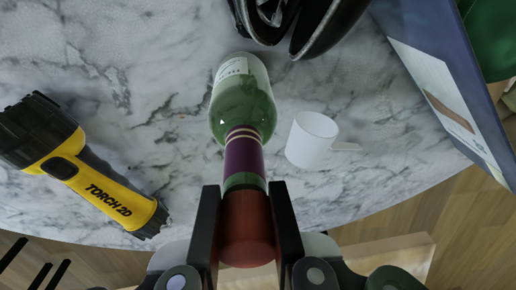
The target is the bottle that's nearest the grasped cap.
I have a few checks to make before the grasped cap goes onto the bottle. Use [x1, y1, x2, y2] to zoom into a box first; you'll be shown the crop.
[190, 160, 310, 280]
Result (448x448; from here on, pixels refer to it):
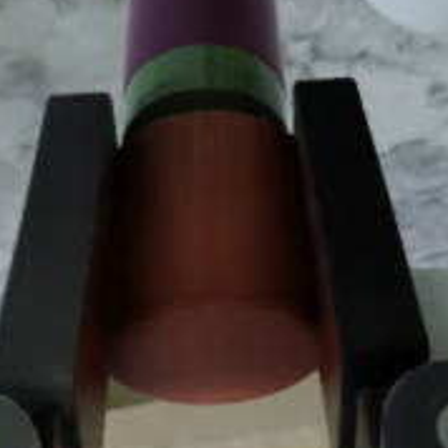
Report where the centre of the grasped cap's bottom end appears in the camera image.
[209, 174]
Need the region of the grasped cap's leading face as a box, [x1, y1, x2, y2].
[107, 108, 309, 232]
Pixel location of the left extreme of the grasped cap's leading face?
[107, 179]
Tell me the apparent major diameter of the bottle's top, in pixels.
168 px
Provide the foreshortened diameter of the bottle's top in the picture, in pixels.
114 px
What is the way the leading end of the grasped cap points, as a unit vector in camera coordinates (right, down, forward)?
[-0.07, -0.63, 0.77]
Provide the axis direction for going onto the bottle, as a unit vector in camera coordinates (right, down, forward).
[-0.06, -0.58, 0.81]
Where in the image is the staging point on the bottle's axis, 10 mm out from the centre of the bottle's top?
[207, 215]
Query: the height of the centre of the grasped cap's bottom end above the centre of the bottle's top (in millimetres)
4 mm
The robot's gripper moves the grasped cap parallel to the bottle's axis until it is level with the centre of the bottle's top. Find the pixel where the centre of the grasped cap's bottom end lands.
[209, 147]
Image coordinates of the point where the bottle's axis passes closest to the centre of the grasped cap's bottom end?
[206, 176]
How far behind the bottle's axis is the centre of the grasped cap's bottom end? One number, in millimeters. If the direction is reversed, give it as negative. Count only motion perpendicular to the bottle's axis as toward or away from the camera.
0
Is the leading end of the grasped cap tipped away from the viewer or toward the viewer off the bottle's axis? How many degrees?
Toward, 3.7°
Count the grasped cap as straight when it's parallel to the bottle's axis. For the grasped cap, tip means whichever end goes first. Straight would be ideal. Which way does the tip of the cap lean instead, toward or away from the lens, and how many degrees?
Toward the lens, 3.7°
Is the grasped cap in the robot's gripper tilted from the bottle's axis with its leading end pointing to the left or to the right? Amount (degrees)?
Left, 0.3°
